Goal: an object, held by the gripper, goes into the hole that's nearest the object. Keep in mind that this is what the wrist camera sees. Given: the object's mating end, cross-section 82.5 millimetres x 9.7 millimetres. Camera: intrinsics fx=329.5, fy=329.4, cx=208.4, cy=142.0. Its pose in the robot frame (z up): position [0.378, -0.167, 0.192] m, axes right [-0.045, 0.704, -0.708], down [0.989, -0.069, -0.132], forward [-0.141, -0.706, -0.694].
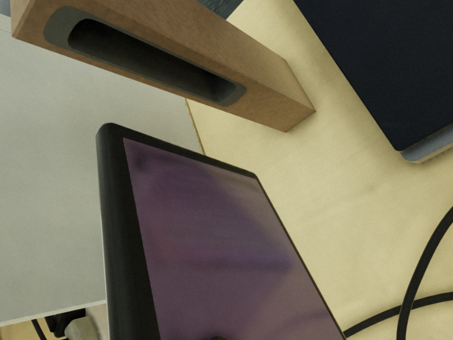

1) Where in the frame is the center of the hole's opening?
[168, 69]
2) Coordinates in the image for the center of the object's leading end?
[186, 155]
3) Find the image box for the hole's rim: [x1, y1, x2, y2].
[69, 19, 234, 101]
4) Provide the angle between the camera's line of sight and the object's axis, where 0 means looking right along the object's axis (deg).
46
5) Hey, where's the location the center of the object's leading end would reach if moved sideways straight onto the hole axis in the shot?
[190, 134]
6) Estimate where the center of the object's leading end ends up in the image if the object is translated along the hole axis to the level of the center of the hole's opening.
[166, 93]
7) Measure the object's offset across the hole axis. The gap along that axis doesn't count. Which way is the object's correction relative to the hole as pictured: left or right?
Right
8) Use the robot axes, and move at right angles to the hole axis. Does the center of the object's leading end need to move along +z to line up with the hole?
yes
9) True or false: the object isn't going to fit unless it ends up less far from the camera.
True
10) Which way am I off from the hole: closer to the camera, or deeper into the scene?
Deeper into the scene.
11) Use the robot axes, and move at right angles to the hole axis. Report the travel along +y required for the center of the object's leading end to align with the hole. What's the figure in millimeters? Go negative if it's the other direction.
11.9
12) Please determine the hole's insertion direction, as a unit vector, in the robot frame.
[-0.87, -0.50, 0.00]
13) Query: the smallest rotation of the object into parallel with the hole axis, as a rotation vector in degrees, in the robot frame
[-6, 10, -12]
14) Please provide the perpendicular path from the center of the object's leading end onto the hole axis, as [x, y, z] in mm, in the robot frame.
[-6.8, 11.9, 8.7]
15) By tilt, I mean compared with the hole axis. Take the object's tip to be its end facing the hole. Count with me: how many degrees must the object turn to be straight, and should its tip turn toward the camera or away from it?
17 degrees, toward the camera.
